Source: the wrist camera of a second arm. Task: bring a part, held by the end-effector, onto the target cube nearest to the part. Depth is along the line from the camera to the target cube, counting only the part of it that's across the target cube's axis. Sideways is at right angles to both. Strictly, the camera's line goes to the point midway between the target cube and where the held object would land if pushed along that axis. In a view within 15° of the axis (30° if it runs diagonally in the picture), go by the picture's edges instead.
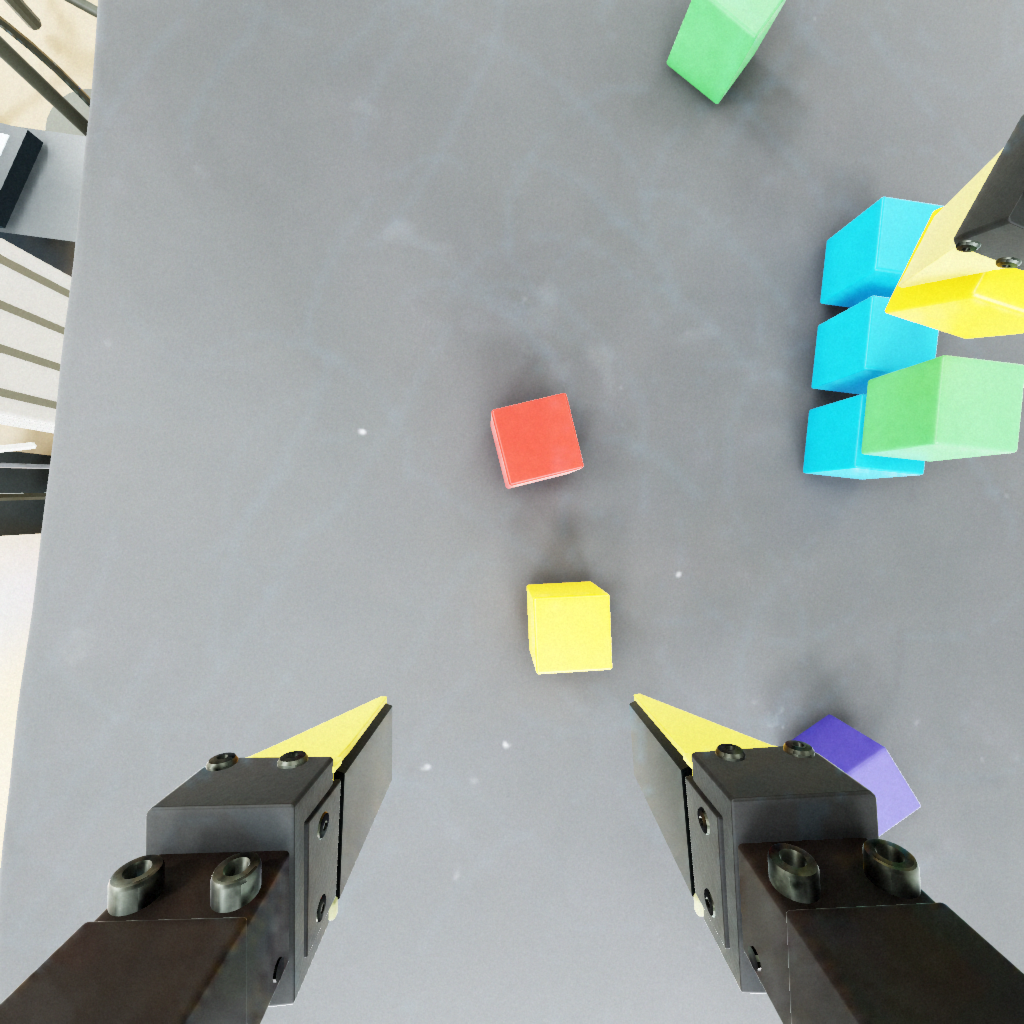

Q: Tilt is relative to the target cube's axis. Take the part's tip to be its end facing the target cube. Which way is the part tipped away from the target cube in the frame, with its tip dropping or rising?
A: rising
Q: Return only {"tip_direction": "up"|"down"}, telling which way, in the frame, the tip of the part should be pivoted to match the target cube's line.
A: {"tip_direction": "down"}
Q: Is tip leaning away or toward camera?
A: away
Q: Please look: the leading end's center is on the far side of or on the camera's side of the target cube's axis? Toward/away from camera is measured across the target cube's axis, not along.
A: camera's side
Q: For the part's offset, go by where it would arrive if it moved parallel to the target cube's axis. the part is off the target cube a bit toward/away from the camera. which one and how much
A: toward, 18.3 mm
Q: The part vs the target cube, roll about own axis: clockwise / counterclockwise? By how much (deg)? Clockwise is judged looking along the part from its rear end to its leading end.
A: 9.5° clockwise
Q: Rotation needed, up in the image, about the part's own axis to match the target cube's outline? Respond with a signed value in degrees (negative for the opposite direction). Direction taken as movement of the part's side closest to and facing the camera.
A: -9.5
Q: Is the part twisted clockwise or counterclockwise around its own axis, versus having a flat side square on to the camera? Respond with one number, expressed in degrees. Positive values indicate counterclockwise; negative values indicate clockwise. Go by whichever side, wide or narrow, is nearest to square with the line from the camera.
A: -28.9
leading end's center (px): [949, 277]
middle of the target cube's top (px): [904, 336]
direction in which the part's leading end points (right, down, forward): [0.02, -0.29, 0.96]
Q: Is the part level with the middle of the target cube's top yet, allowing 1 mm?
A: no
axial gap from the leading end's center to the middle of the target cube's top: 36.6 mm
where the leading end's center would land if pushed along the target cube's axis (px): [852, 325]
